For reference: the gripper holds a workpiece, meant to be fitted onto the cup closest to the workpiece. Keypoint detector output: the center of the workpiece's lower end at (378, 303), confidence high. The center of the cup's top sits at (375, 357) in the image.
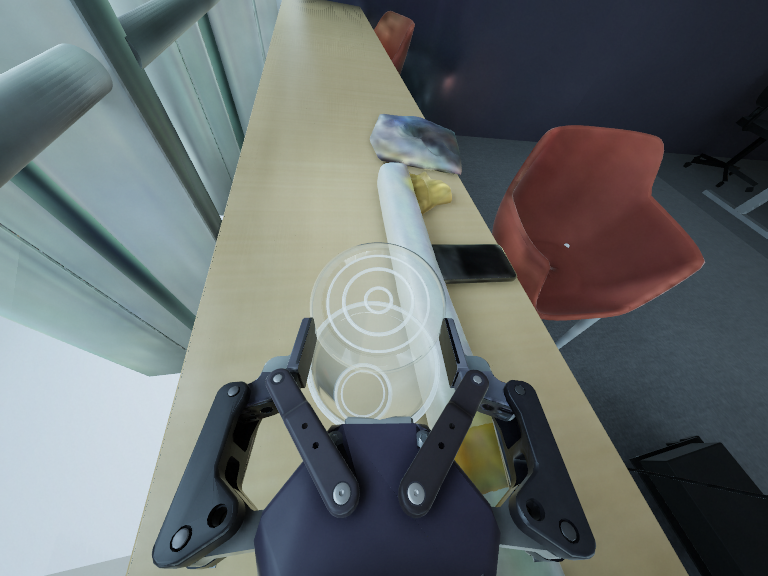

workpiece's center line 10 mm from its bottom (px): (378, 299)
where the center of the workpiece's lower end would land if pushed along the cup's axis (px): (376, 313)
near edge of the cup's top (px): (355, 433)
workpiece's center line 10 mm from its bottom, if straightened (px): (380, 296)
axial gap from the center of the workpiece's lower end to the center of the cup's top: 14.8 mm

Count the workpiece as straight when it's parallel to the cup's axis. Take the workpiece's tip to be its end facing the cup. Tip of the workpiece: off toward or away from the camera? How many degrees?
Away, 14°
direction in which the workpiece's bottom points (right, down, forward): [-0.03, 0.37, 0.93]

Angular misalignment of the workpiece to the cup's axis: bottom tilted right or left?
right

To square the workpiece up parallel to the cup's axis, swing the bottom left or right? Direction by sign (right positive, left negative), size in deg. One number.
-3
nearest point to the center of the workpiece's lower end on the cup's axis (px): (378, 350)

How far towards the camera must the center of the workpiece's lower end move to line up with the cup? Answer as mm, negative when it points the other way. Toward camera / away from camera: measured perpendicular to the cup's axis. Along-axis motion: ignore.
33.7
